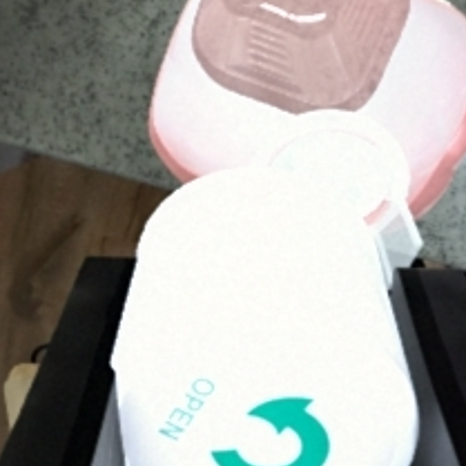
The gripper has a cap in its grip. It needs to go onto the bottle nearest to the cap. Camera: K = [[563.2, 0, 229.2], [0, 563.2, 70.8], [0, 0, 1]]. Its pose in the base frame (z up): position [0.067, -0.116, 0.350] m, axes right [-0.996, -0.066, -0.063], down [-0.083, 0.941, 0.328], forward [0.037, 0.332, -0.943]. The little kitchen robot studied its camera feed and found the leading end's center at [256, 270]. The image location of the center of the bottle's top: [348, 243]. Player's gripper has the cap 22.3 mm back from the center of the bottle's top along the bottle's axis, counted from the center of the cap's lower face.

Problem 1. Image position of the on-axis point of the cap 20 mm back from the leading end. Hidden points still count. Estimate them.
[253, 408]

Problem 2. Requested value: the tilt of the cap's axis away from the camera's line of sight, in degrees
39°

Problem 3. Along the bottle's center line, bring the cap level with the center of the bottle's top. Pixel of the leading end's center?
[258, 181]

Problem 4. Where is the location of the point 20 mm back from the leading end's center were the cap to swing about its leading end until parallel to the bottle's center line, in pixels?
[252, 407]

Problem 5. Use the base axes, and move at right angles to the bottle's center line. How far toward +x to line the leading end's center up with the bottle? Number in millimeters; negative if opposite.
-16.3

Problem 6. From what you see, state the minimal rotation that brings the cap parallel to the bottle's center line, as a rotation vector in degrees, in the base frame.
[0, 0, 0]

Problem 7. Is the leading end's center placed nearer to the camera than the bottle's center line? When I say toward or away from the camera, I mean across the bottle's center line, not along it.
Yes

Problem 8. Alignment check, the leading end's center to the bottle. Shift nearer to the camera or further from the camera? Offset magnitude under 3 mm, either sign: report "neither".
Further

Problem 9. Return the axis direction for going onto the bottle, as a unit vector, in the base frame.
[0.00, 0.00, -1.00]

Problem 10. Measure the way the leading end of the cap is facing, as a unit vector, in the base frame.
[0.00, 0.00, -1.00]

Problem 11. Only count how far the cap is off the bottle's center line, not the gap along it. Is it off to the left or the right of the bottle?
left

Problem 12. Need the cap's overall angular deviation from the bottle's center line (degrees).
0°
